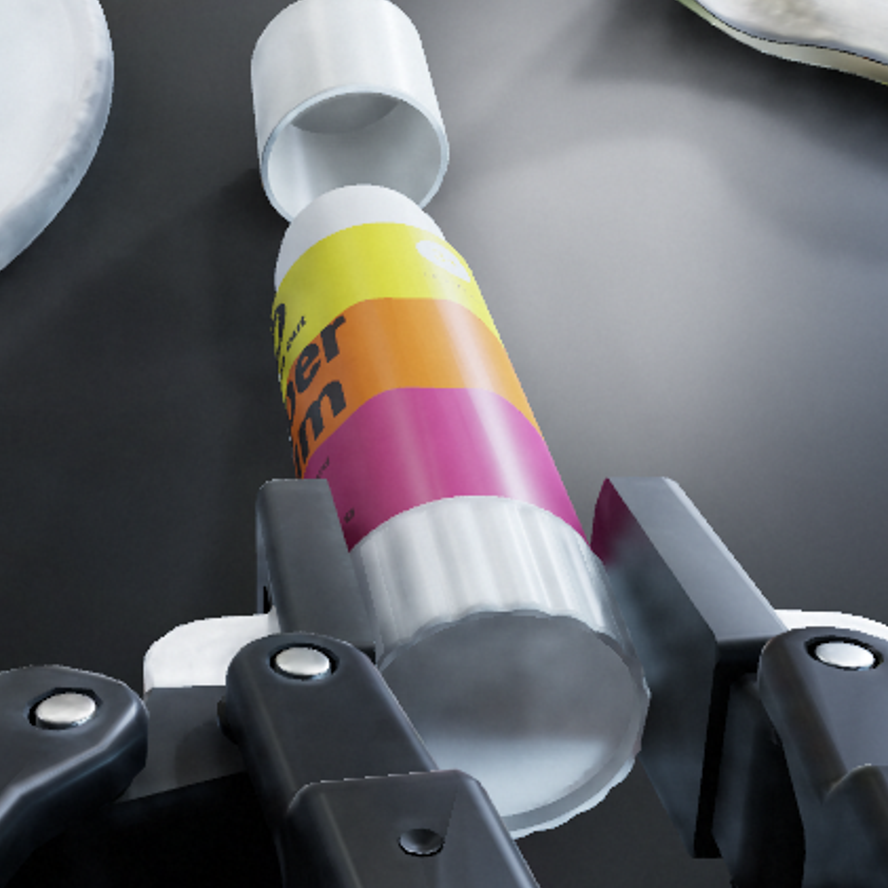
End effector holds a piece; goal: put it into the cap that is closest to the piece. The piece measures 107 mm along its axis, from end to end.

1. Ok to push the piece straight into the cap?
Not yet. Tilt the piece's back end 3 degrees left and 14 degrees away from the camera, pivoting on its leading end. Move the piece 2.0 mm right. Then guide it straight in.
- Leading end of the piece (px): (357, 257)
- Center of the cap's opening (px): (354, 165)
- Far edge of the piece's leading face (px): (370, 325)
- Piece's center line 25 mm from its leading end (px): (379, 332)
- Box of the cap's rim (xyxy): [267, 91, 442, 233]
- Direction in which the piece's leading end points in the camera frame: [-0.01, -0.51, 0.86]
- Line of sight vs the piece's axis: 26 degrees

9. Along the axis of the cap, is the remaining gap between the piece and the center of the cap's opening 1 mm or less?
No
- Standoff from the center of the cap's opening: 22.8 mm
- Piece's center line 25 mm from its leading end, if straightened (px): (376, 369)
